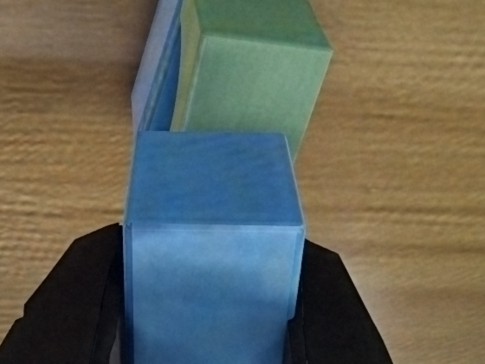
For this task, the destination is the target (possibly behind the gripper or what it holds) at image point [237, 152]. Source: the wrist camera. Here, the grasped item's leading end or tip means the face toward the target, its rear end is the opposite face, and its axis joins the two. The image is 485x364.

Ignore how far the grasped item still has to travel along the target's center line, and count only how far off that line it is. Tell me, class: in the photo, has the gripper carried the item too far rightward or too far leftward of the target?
It has carried it too far leftward.
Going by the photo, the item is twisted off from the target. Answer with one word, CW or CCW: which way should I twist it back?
CW
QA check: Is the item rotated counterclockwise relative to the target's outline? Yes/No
Yes
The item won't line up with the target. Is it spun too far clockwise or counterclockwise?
It's spun 10° too far counterclockwise.
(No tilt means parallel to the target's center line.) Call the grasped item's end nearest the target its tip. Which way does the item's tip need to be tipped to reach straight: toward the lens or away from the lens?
Toward the lens, by 6°.
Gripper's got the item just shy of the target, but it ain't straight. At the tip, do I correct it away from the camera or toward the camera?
Toward
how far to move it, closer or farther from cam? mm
closer, 2.4 mm
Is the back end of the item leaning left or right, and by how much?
Left, 6°
